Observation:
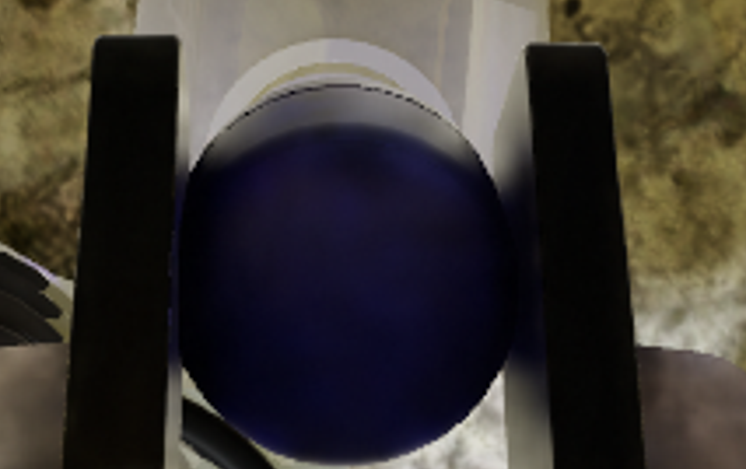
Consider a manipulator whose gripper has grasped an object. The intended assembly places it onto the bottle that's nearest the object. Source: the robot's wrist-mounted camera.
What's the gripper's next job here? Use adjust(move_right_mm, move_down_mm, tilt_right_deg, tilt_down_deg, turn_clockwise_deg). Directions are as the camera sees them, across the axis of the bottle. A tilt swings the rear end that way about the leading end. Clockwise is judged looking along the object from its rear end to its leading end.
adjust(-0.3, -0.3, -1, -9, 0)
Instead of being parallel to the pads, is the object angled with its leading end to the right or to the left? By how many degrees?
right, 1.1°
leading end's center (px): [338, 234]
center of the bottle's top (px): [333, 192]
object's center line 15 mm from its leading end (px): [342, 296]
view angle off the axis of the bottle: 10.2°
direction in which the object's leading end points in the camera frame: [0.00, -0.17, 0.99]
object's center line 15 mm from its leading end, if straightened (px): [340, 270]
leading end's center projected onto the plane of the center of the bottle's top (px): [336, 195]
